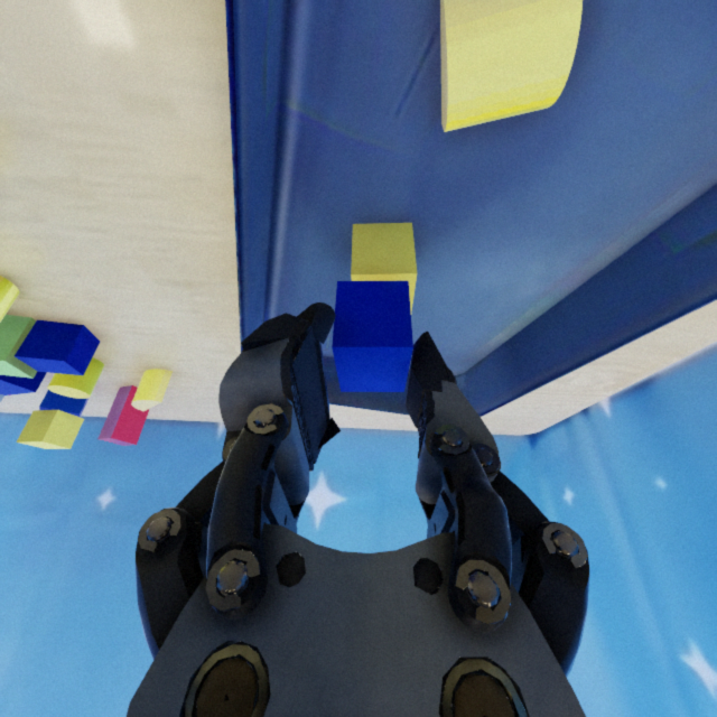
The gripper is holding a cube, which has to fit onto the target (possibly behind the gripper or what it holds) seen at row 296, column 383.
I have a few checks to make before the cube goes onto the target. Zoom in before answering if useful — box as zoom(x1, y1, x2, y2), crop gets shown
zoom(280, 250, 450, 420)
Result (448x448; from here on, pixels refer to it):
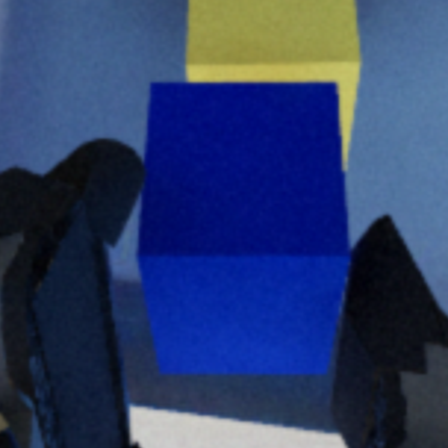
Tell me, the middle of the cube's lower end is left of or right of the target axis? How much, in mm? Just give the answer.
4.8 mm left
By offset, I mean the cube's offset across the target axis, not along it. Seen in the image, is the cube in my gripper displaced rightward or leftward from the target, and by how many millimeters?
Leftward, 4.8 mm
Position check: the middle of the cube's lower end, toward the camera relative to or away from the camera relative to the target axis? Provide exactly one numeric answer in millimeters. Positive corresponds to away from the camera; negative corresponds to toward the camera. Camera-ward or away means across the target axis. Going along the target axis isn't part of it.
-3.3
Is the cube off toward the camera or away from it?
toward
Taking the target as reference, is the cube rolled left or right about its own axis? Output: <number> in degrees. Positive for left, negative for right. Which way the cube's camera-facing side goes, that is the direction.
-0.8
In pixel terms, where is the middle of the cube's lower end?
x=243, y=160
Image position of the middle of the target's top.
x=272, y=123
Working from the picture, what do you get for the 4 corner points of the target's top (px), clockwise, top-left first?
x=185, y=65, x=362, y=62, x=345, y=172, x=196, y=174
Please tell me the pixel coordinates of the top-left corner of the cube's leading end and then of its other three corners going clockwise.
x=150, y=82, x=337, y=81, x=318, y=222, x=168, y=222
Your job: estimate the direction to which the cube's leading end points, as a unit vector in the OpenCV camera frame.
[0.03, -0.86, 0.51]
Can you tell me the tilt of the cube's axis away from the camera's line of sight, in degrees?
50.7
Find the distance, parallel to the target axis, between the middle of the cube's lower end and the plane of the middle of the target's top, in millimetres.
10.4 mm
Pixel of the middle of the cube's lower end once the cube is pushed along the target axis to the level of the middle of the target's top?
x=243, y=111
